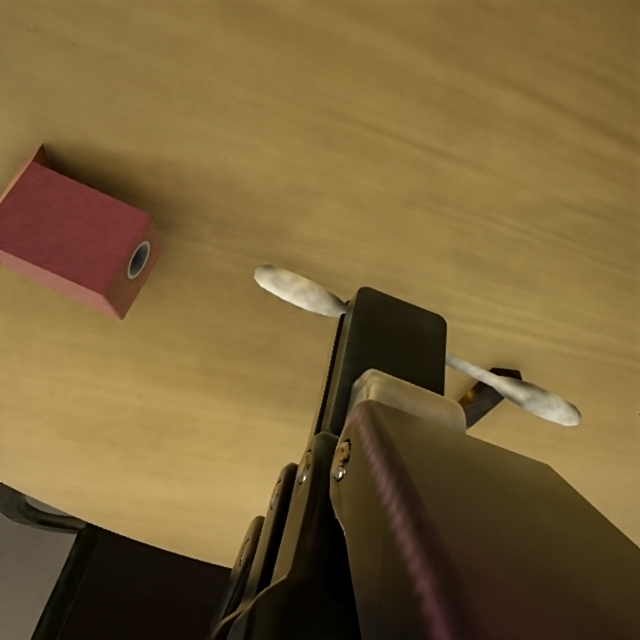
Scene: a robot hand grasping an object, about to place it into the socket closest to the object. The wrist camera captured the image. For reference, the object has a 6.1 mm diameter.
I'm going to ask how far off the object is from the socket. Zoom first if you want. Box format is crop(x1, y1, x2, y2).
crop(70, 90, 370, 390)
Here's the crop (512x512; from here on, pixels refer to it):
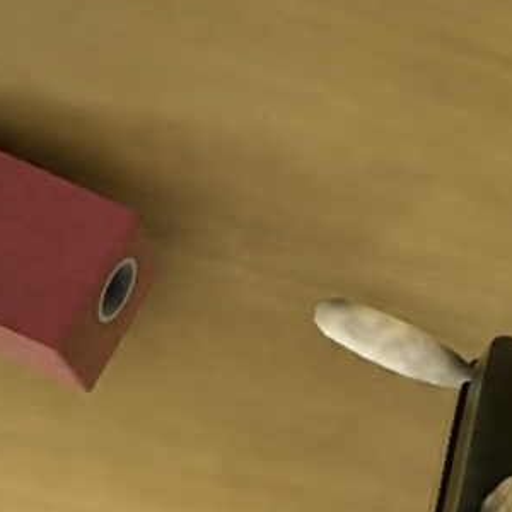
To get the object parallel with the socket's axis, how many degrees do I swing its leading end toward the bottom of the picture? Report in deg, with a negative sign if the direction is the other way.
0
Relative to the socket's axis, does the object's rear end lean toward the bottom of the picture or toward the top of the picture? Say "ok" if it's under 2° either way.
ok
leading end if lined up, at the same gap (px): (294, 369)
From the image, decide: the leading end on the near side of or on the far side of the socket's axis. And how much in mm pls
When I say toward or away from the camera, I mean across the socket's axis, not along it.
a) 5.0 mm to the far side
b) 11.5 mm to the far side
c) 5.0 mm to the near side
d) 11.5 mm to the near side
c
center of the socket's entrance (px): (117, 290)
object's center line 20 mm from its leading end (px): (457, 373)
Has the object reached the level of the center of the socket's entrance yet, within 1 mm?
no
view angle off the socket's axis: 70°
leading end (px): (315, 308)
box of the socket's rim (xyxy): [101, 263, 133, 317]
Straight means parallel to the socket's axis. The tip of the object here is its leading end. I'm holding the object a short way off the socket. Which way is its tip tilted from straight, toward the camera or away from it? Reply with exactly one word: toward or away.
toward
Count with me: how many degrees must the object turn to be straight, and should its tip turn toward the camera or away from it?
4 degrees, away from the camera.
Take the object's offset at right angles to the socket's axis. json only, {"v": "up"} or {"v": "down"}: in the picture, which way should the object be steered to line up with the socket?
{"v": "down"}
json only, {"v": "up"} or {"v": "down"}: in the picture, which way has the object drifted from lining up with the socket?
{"v": "up"}
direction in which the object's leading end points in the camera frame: [-0.91, -0.41, -0.09]
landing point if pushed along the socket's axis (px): (131, 225)
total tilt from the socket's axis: 4°
